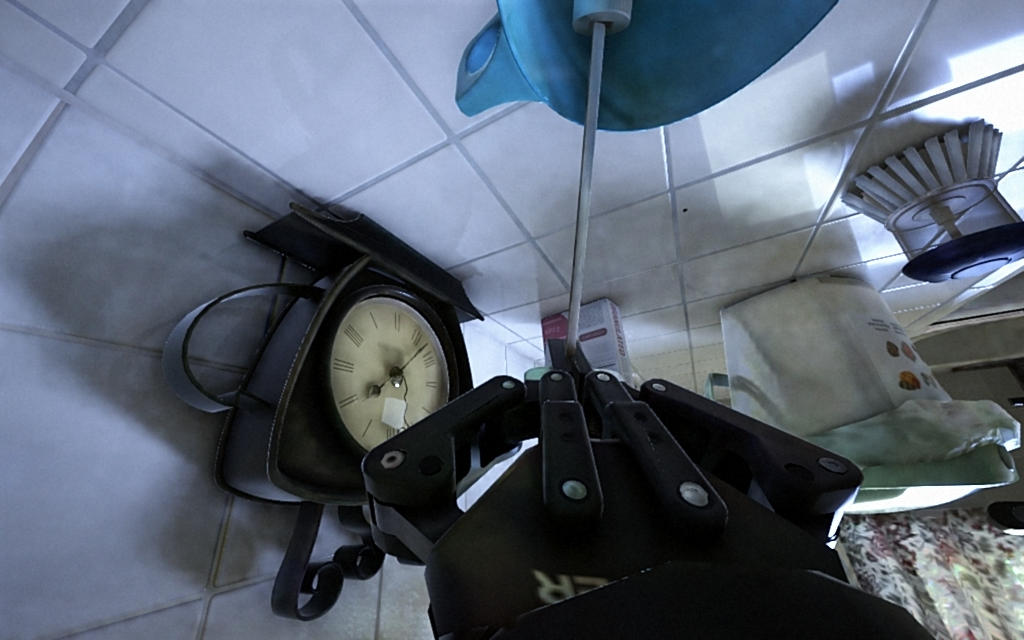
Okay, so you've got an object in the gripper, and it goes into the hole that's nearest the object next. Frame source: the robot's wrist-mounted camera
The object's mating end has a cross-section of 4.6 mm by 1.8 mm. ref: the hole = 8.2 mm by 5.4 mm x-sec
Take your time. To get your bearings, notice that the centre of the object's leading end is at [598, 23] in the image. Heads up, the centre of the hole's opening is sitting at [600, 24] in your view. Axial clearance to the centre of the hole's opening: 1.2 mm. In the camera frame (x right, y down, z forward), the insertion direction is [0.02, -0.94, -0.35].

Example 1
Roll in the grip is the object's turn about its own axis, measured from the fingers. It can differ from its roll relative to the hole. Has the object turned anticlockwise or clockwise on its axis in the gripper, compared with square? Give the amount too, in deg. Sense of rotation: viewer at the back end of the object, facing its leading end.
Hard to tell from this view: probably between 45° clockwise and 12° clockwise. A closer look or another angle would help.
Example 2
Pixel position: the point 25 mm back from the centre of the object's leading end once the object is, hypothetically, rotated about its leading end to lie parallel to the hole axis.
[591, 111]
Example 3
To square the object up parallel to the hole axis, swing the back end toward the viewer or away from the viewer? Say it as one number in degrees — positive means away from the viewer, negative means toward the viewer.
1
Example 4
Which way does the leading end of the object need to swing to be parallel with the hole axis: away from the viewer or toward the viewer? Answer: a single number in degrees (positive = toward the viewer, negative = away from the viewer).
1
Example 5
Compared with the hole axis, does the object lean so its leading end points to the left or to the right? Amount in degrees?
0°
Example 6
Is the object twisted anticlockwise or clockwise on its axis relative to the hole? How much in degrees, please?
Unclear from this view: somewhere between 26° clockwise and 7° anticlockwise. A closer look or another angle would help.
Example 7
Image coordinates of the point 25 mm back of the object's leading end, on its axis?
[590, 111]
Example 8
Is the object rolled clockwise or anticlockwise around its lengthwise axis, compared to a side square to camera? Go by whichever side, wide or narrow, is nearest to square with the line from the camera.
Clockwise
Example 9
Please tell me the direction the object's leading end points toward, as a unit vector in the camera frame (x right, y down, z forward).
[0.03, -0.94, -0.33]
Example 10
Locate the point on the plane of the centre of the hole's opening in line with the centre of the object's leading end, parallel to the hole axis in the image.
[599, 19]
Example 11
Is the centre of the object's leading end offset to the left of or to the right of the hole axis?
Left
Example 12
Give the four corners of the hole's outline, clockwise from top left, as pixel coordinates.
[590, 20], [615, 21], [610, 28], [586, 28]
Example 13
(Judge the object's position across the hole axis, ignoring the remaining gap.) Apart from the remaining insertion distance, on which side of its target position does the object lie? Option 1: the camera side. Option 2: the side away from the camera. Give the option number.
1
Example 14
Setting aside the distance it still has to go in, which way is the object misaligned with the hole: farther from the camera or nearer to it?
Nearer
